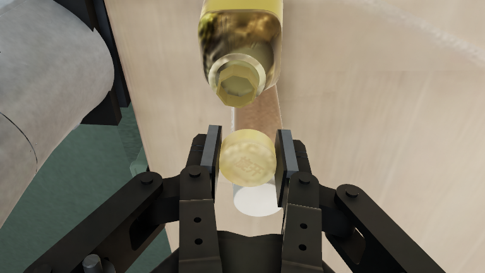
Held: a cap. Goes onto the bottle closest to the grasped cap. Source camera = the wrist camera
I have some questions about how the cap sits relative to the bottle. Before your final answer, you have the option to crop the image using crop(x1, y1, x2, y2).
crop(150, 30, 320, 200)
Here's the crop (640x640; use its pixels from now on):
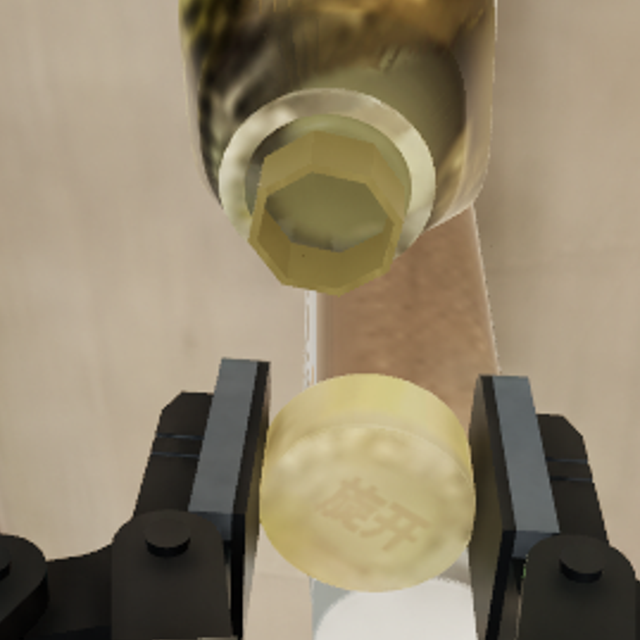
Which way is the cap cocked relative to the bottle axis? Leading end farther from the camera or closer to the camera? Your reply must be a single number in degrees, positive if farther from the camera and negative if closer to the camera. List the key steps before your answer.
Leading end at (365, 455)
10 mm back along its center line: (363, 499)
If it were straight, that would be at (363, 504)
The difference has a component of 5.7 px closer to the camera
At about 5.18 px/mm, that's 5.7 / 5.18 = 1.1 mm
Its tail end leans asin(1.1 / 10) = 6° that way, so its leading end points farther from the camera
Final answer: +6
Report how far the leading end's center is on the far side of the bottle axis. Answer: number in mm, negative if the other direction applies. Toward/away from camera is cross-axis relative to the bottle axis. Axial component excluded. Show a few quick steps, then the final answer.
Leading end at (365, 455), bottle at (325, 232)
Gap along the axis ≈ 36.0 mm
Pushed straight on, it lands at (372, 307)
Its miss has a component of 70.5 px farther from the camera
Scale that way ≈ 5.12 px/mm
Offset = 70.5 / 5.12 = 13.8 mm
Final answer: +13.8
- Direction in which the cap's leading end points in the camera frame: [0.04, -0.56, 0.83]
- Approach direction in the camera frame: [0.04, -0.65, 0.76]
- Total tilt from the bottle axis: 6 degrees
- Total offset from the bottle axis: 16.2 mm
